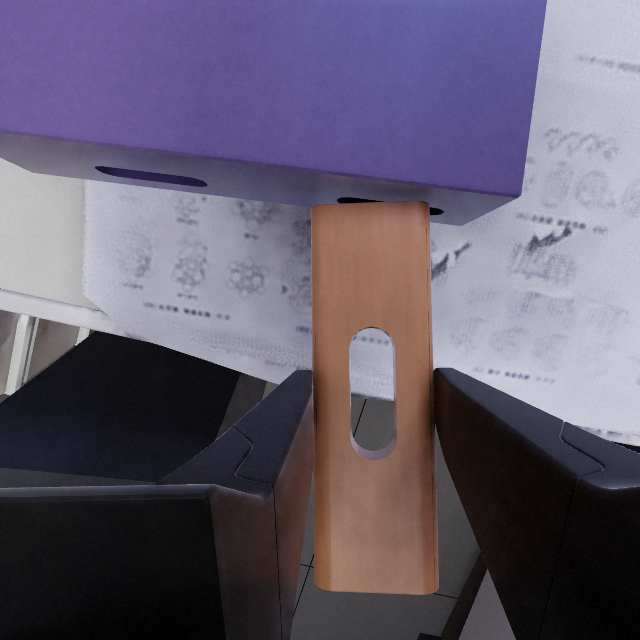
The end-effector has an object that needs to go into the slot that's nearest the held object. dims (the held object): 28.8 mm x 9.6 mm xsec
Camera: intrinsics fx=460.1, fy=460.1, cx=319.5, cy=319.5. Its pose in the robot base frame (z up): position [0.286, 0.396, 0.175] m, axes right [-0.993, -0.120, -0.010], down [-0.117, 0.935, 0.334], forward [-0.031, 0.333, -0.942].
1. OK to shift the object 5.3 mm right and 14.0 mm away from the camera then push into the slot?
Not yet. Tilt the object's tail end 8° left and 5° away from the camera, pivoting on its leading end. Turn it 7° clockwise, as seen from its tail end. Then make that move, and guide it straight in.

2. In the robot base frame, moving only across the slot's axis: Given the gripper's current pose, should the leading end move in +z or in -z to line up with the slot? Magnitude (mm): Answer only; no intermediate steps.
-z, 12.6 mm

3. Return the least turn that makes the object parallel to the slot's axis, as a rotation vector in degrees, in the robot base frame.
[-6, 2, -7]

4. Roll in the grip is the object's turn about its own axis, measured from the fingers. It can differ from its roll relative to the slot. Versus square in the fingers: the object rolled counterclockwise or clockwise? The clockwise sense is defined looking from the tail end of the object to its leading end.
counterclockwise

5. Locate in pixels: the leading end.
(369, 208)

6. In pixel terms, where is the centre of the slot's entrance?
(390, 206)

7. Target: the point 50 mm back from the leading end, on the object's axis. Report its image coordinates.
(372, 414)

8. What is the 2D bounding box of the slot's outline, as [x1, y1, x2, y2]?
[336, 197, 443, 215]

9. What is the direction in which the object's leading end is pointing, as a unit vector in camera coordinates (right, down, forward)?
[-0.01, -1.00, 0.06]

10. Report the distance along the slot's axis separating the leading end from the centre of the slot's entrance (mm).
4.0 mm

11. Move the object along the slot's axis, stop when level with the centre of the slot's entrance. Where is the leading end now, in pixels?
(371, 192)
